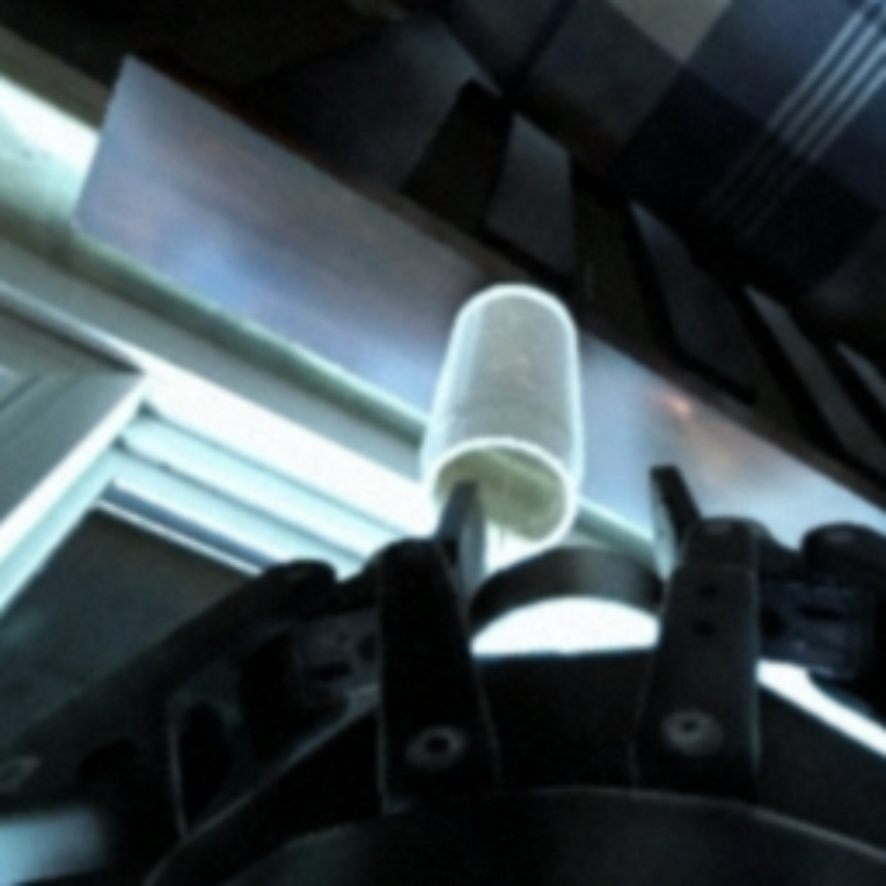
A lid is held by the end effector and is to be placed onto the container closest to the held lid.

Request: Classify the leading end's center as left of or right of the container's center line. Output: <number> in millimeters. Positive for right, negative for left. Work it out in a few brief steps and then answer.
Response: Leading end at (573, 628), container at (499, 501)
Gap along the axis ≈ 34.9 mm
Pushed straight on, it lands at (569, 511)
Its miss has a component of 70.6 px right
Scale that way ≈ 4.08 px/mm
Offset = 70.6 / 4.08 = 17.3 mm
So: +17.3

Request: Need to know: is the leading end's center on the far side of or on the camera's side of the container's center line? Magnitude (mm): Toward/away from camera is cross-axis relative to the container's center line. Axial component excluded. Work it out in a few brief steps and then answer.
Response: Leading end at (573, 628), container at (499, 501)
Gap along the axis ≈ 34.9 mm
Pushed straight on, it lands at (569, 511)
Its miss has a component of 8.4 px away from the camera
Scale that way ≈ 3.14 px/mm
Offset = 8.4 / 3.14 = 2.7 mm
So: 2.7 mm to the far side

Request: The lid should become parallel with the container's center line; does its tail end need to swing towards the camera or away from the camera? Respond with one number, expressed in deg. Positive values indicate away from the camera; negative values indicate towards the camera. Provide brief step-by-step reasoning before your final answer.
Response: If it were straight, the lid would be seen about 50° from end-on
It's seen about 47° from end-on
Its tail end leans 50 - 47 = 3° towards the camera, so its leading end points away from the camera
So: +3
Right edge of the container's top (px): (578, 503)
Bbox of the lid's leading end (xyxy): [465, 544, 682, 702]
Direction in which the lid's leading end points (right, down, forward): [0.01, -0.44, 0.90]
